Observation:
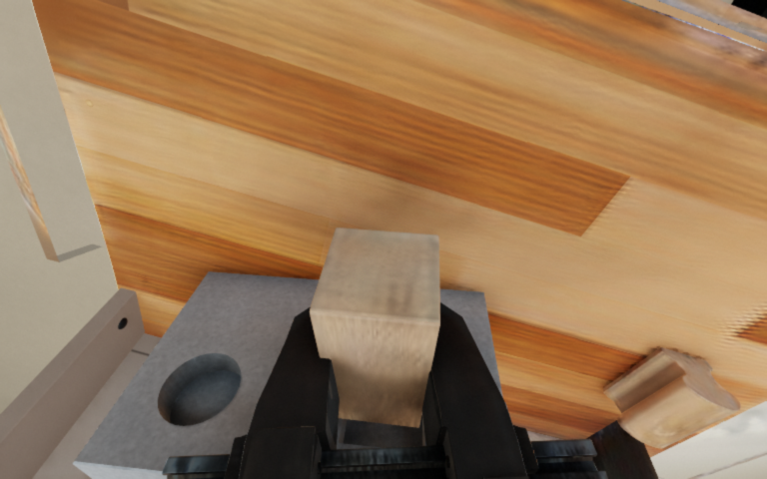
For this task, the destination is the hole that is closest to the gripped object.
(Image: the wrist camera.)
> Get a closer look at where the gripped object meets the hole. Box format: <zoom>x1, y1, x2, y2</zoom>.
<zoom>250, 139, 590, 479</zoom>
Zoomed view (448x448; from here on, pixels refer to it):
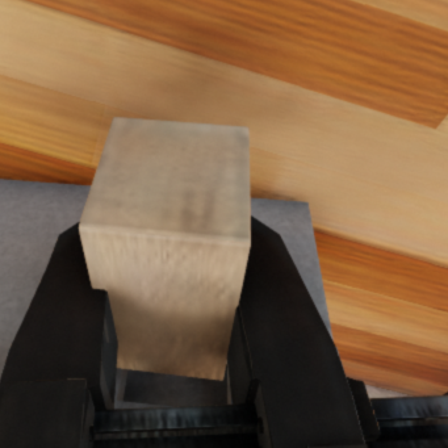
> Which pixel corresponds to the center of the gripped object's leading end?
(172, 319)
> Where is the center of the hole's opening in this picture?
(178, 349)
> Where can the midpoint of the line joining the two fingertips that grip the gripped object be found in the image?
(169, 247)
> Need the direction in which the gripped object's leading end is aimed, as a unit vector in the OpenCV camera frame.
[-0.01, 0.73, 0.68]
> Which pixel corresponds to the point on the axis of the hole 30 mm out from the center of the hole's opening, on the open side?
(180, 289)
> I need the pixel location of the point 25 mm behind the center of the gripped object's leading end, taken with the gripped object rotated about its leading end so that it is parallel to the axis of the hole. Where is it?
(173, 263)
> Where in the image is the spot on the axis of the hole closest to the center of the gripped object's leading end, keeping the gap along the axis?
(179, 326)
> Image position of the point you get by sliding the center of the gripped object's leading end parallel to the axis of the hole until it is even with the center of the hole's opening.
(172, 342)
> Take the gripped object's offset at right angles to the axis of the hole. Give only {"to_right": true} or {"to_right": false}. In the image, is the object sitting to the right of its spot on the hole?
{"to_right": false}
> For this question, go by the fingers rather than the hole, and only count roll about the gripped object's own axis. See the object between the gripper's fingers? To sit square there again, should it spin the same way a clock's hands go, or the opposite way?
It should spin the opposite way to a clock's hands, by 9°.
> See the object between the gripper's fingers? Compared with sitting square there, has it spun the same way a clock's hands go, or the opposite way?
It has spun the same way as a clock's hands, by 9°.
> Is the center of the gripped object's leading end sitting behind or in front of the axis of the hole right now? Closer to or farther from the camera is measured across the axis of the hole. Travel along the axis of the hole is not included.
Behind
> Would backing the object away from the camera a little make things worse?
Yes
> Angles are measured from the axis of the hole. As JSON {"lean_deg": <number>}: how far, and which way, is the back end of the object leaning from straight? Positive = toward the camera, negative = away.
{"lean_deg": 5}
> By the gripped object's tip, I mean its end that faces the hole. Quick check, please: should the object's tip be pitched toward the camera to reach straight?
Yes
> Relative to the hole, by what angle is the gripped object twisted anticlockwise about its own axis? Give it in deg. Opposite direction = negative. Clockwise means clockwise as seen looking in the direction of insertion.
-1
